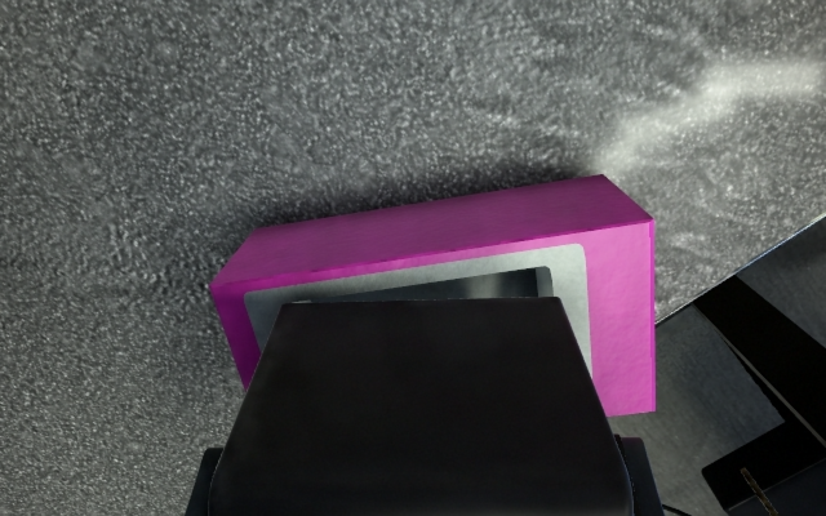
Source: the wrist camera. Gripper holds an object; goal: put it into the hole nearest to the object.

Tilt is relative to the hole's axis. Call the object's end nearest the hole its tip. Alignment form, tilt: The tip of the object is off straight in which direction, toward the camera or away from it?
The tip is off straight by 6° toward the camera.
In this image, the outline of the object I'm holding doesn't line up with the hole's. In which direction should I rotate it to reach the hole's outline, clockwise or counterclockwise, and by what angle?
Counterclockwise, 7°.
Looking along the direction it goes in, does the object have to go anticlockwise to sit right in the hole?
Yes
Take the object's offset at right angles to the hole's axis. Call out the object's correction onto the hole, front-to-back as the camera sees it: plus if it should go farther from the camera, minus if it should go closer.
-0.8 mm
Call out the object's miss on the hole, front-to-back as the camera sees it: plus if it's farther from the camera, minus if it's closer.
+0.8 mm
